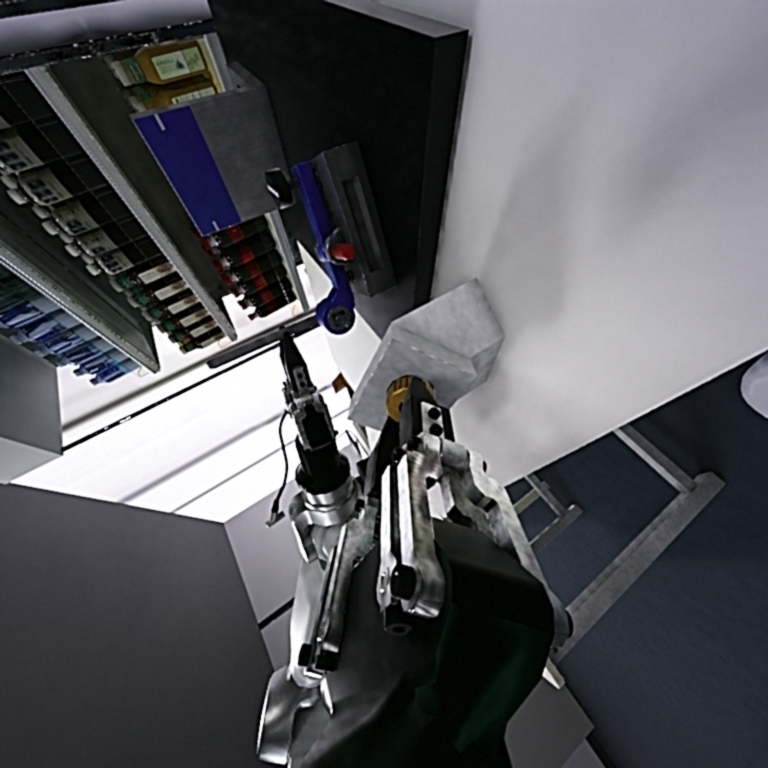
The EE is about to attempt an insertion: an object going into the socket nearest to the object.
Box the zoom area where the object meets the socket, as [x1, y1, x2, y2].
[350, 300, 480, 430]
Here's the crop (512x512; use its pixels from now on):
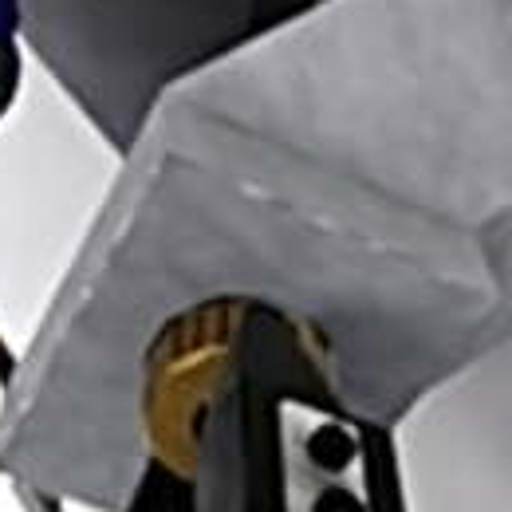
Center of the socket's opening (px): (238, 374)
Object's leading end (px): (239, 377)
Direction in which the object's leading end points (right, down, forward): [0.08, -0.58, 0.81]
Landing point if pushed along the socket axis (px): (233, 309)
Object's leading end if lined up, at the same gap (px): (244, 444)

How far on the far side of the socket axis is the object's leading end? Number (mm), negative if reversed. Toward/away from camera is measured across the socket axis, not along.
-13.9

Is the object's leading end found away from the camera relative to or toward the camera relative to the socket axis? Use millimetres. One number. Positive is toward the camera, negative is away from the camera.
+13.9

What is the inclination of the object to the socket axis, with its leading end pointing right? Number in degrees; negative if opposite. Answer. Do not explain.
+3.4

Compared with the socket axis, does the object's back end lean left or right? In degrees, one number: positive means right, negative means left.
-3.4
